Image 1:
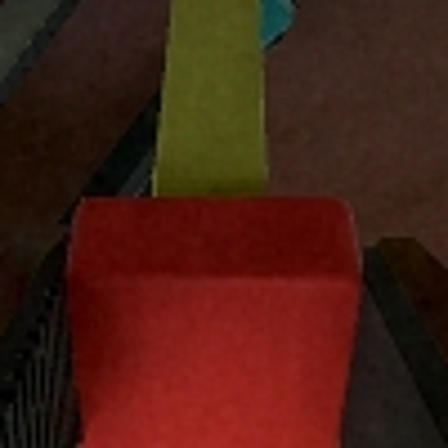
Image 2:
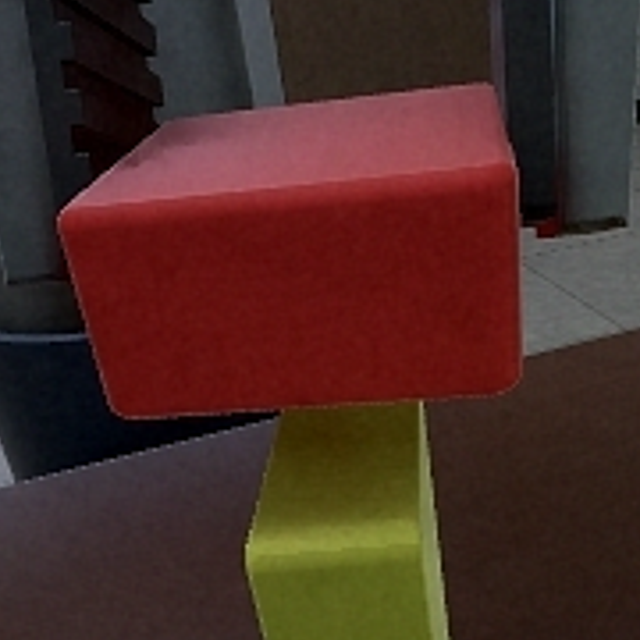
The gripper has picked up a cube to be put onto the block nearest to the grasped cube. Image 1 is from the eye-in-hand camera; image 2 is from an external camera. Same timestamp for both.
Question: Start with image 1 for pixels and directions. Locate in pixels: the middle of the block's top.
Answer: (210, 286)

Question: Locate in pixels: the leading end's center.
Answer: (210, 308)

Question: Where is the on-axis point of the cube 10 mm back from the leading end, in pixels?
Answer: (210, 363)

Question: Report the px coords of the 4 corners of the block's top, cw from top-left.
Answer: (151, 183), (268, 181), (260, 372), (162, 373)

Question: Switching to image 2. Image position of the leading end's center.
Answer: (330, 329)

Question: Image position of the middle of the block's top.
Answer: (342, 448)

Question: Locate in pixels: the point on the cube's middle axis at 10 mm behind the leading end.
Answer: (313, 207)

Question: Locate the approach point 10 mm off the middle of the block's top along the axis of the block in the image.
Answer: (325, 338)

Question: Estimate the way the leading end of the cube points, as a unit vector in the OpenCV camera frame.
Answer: [0.13, 0.83, 0.54]

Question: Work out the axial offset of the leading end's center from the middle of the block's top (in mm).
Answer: 9.3

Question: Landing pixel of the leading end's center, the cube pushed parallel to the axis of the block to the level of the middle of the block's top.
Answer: (345, 429)

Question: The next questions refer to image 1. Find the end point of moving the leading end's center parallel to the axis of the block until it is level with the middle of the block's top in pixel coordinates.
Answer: (210, 262)

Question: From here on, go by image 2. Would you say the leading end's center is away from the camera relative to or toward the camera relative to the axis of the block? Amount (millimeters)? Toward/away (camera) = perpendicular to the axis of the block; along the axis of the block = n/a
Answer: 3.3 mm away

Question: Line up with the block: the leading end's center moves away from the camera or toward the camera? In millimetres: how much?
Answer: 3.3 mm toward

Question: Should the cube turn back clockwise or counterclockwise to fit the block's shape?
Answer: counterclockwise

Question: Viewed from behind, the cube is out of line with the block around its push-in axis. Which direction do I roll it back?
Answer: Counterclockwise

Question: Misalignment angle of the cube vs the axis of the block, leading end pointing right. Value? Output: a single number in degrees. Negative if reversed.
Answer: -1

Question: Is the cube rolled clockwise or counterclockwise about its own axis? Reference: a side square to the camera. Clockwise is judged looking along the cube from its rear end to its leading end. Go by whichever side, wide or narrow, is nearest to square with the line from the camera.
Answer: Clockwise
